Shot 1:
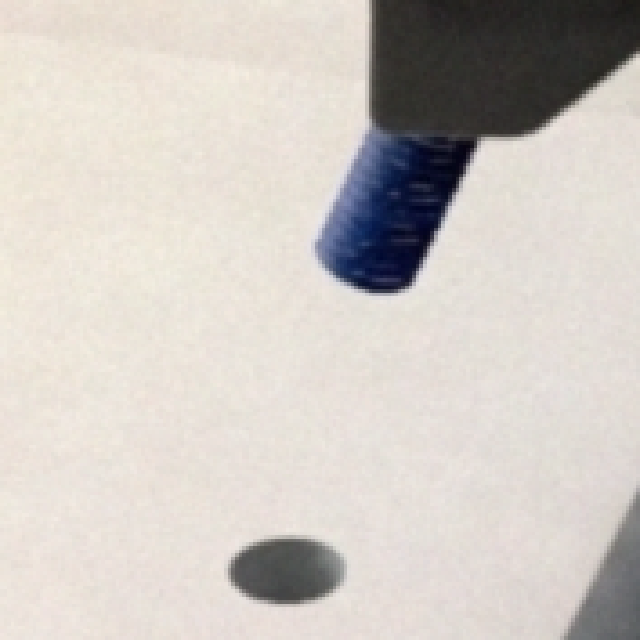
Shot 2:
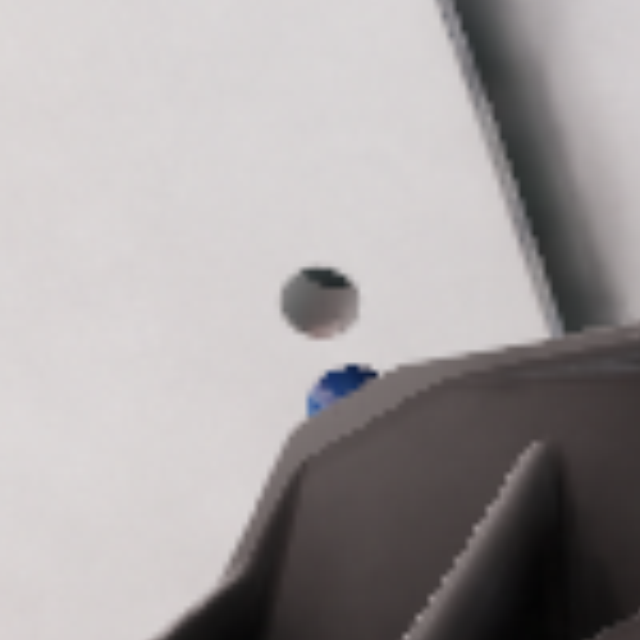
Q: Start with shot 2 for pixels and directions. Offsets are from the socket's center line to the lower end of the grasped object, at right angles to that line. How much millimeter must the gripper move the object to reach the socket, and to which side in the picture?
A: 5 mm to the left
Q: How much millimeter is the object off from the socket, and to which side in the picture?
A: 5 mm to the right
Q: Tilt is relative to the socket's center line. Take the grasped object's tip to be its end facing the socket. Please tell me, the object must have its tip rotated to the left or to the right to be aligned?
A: To the right.
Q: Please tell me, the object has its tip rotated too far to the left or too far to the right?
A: Too far to the left.
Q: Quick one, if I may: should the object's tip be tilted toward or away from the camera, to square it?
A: Toward
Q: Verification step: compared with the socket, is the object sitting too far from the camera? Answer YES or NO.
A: NO
